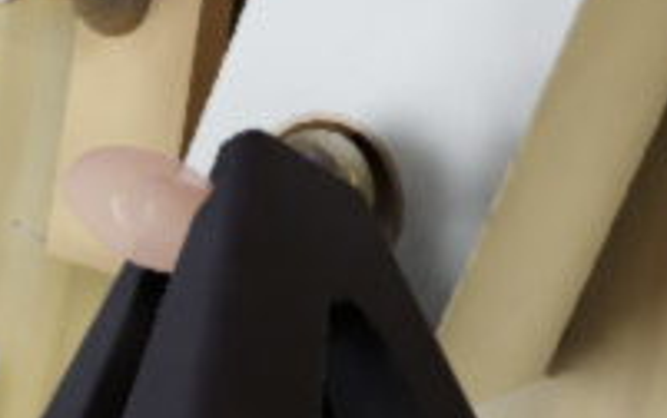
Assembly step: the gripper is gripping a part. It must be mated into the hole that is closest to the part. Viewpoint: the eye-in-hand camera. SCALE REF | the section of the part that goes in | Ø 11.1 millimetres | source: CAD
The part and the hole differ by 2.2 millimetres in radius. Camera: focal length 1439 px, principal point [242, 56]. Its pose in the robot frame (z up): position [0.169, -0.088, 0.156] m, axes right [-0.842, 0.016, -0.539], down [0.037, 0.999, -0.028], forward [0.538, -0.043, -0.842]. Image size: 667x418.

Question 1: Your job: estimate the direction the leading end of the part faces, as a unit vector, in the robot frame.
[-0.07, 0.00, -1.00]
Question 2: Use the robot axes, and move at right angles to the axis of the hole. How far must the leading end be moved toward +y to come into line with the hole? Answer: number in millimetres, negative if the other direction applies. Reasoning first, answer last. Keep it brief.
Move toward the bottom of the picture ≈ 0.8 mm, along [-0.11, 0.99, 0.00]
Move further from the camera ≈ 3.9 mm, along [0.99, 0.11, 0.00]
y: 0.8 × 0.99 + 3.9 × 0.11 = 1.2 mm
So: 1.2
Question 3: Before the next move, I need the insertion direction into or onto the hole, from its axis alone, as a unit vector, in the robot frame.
[0.00, 0.00, -1.00]
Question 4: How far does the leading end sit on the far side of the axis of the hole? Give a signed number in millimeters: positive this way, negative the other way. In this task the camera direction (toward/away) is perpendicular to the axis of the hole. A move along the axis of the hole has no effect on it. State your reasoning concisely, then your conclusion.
Leading end at [322, 193], hole at [320, 201]
Gap along the axis ≈ 6.4 mm
Pushed straight in, it lands at [356, 189]
Its miss has a component of 36.8 px nearer to the camera
Scale that way ≈ 9.37 px/mm
Offset = 36.8 / 9.37 = 3.9 mm
So: -3.9
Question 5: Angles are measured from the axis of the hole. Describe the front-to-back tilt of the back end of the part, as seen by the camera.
Leaning away from the camera
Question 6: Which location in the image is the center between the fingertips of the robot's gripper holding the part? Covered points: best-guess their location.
[257, 190]
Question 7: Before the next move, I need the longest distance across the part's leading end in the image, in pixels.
126 px
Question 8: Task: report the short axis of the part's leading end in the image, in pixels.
104 px
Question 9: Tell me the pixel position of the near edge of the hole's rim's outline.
[395, 193]
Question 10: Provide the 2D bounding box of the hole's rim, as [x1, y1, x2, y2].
[251, 119, 395, 284]
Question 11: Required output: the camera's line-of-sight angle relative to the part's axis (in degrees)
34 deg
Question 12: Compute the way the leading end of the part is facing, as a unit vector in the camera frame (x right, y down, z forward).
[0.60, 0.02, 0.80]
